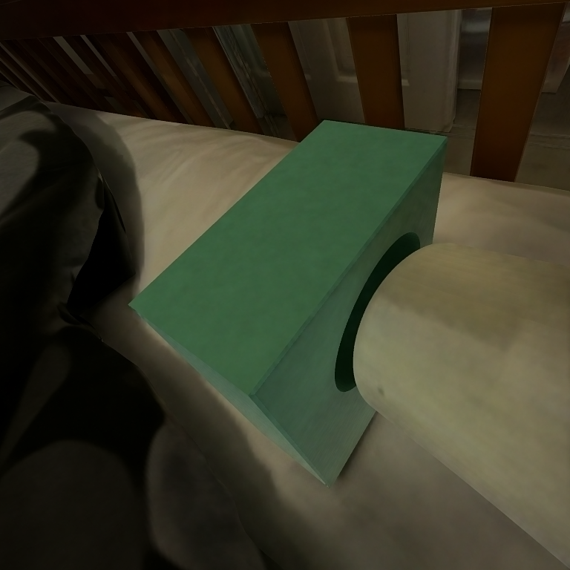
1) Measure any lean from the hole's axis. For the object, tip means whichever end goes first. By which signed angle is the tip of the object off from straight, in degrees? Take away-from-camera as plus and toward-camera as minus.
+24°
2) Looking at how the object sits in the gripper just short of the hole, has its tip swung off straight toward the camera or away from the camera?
Its tip has swung 24° away from the camera.
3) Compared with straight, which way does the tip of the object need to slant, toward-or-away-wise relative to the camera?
Toward the camera
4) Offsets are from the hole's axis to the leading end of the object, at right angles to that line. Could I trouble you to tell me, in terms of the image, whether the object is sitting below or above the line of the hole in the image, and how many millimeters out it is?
Above, 0.6 mm
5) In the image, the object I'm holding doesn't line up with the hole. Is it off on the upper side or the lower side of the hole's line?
upper
